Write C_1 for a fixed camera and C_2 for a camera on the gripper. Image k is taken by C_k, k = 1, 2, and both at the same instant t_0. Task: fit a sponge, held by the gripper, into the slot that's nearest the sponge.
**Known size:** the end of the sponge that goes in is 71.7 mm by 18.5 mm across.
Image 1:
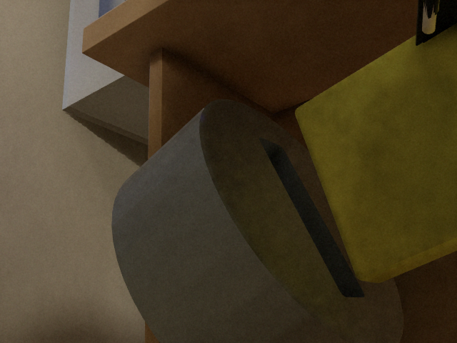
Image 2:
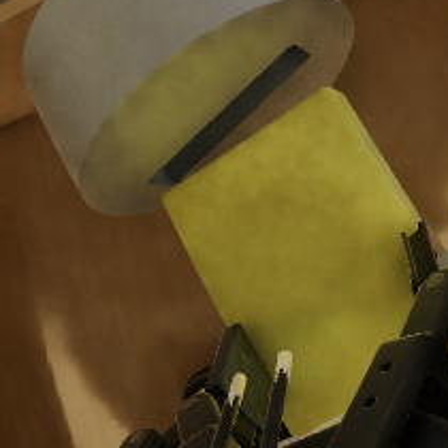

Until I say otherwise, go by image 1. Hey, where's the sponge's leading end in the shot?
(332, 194)
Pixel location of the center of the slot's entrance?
(309, 213)
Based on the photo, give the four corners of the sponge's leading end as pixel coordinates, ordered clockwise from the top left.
(290, 109), (312, 122), (376, 285), (356, 281)
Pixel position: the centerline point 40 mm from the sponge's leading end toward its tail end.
(430, 142)
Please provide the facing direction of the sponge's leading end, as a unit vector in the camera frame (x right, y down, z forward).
[-0.77, 0.46, 0.44]
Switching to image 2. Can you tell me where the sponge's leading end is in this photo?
(248, 144)
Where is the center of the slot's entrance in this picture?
(227, 120)
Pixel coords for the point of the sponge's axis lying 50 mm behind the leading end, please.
(322, 274)
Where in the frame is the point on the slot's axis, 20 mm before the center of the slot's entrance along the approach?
(260, 165)
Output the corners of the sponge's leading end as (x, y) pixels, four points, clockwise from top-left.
(158, 196), (326, 82), (341, 90), (184, 194)
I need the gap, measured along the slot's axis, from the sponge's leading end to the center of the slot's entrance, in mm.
11.5 mm
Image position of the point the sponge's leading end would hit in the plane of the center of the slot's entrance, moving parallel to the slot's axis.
(229, 119)
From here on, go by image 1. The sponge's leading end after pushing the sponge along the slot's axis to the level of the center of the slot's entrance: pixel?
(308, 211)
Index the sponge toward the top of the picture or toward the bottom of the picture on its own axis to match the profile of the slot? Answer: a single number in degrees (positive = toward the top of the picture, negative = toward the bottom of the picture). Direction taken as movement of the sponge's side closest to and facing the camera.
-1
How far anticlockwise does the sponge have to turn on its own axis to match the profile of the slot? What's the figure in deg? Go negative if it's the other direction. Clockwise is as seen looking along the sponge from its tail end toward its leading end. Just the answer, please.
+1
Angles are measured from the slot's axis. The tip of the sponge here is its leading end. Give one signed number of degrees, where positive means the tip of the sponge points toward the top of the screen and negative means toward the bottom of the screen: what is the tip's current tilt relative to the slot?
9
